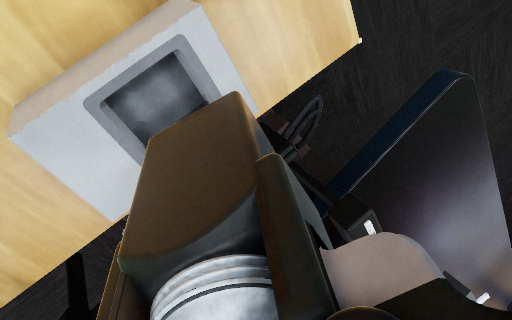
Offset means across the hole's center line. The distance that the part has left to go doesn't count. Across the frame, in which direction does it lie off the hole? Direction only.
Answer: right
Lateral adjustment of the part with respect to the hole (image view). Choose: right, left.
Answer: Left
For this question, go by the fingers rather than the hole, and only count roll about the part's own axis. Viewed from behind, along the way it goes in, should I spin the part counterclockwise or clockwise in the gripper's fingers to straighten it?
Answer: counterclockwise
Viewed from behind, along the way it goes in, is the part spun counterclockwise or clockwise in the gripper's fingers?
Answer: clockwise
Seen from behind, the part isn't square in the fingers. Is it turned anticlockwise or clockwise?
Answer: clockwise
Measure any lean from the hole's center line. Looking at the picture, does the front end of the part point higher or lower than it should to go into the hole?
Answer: higher
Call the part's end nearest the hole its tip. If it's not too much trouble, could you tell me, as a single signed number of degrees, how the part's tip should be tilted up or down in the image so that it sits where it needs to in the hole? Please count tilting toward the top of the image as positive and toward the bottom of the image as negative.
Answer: -2°
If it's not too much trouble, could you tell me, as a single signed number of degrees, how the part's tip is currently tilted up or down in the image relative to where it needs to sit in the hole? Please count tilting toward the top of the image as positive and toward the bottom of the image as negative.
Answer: +2°
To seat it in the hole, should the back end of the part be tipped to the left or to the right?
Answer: right
